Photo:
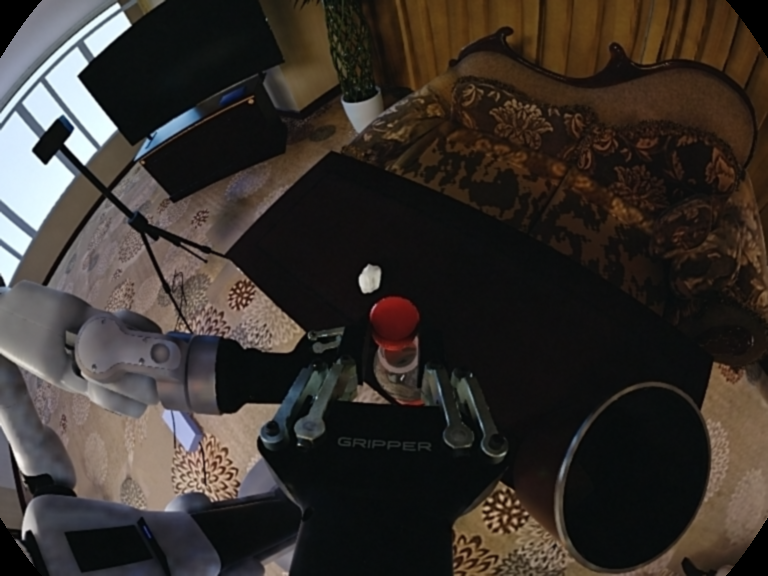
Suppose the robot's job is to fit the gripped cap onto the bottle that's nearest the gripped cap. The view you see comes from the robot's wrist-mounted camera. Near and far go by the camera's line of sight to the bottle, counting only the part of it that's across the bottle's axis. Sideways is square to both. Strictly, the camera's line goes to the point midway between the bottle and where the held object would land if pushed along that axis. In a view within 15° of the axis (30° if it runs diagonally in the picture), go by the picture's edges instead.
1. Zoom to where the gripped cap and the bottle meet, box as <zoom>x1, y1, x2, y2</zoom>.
<zoom>340, 300, 450, 410</zoom>
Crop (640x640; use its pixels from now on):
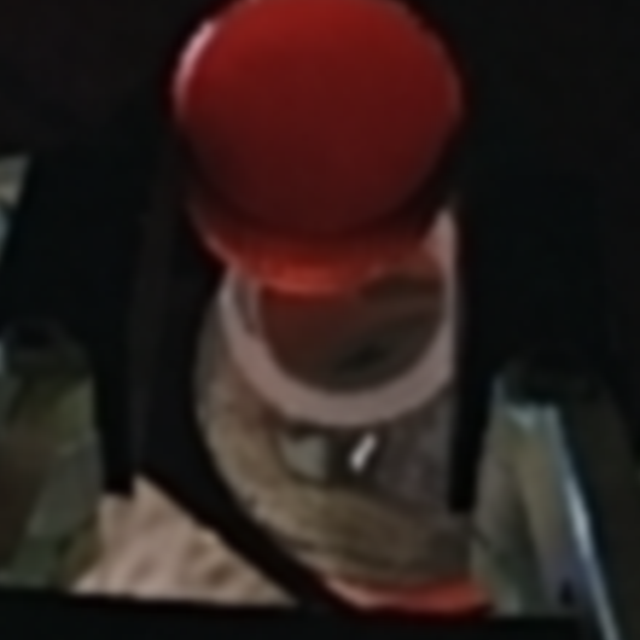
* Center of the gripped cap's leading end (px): (315, 160)
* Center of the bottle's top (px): (348, 296)
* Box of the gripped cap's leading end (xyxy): [178, 35, 451, 292]
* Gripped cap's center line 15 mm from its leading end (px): (317, 112)
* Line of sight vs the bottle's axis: 18 degrees
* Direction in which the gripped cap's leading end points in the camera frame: [0.02, 0.45, 0.89]
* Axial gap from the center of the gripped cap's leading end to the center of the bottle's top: 31 mm
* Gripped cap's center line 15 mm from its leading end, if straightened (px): (290, 112)
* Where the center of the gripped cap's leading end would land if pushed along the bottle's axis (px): (355, 241)
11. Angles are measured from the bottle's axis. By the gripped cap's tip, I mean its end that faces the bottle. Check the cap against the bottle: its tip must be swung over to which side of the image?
Right
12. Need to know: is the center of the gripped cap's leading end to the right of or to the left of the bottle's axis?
Right
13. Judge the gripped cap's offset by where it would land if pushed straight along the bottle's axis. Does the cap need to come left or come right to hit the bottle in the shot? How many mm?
Left, 4 mm
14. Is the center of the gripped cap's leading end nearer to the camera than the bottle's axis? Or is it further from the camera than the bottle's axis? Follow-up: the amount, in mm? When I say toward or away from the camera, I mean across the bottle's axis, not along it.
Further, 6 mm
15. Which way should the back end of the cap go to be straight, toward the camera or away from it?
Away from the camera, by 5°.
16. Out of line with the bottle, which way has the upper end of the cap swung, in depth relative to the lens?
Toward the lens
